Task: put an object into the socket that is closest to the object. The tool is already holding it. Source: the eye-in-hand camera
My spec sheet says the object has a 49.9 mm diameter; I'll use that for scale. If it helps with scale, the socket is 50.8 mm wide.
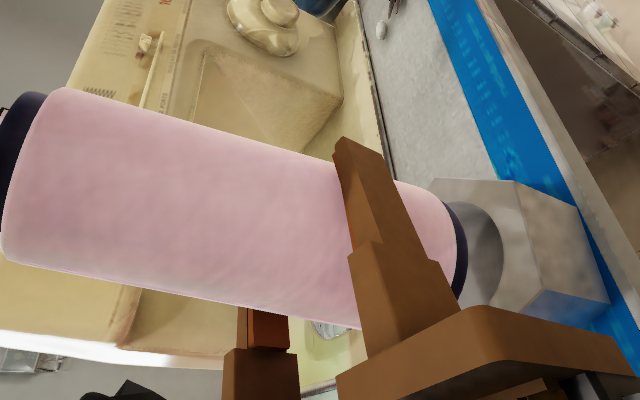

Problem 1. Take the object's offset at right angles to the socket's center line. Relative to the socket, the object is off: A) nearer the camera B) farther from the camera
A
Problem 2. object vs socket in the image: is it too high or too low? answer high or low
low
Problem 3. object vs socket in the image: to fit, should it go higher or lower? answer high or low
high
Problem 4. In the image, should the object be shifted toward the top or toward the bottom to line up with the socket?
Toward the top
